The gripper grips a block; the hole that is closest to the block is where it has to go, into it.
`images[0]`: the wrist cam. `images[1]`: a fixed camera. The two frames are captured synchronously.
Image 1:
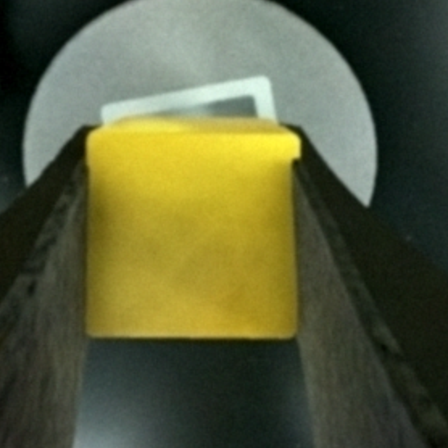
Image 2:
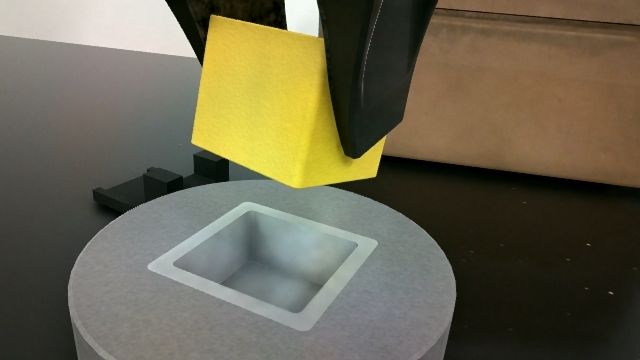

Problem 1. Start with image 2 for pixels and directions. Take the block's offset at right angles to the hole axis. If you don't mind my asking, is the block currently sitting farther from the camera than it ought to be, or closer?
farther
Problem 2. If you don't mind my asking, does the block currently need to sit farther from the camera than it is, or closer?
closer
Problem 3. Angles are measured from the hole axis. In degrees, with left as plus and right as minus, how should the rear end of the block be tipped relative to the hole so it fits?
+9°
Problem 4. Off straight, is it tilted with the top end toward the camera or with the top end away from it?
Top away
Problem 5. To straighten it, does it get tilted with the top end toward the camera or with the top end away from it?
Top toward
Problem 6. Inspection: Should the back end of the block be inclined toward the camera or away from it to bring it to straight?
The back end should be inclined 8° toward the camera.
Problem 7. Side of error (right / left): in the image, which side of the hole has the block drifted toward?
Right
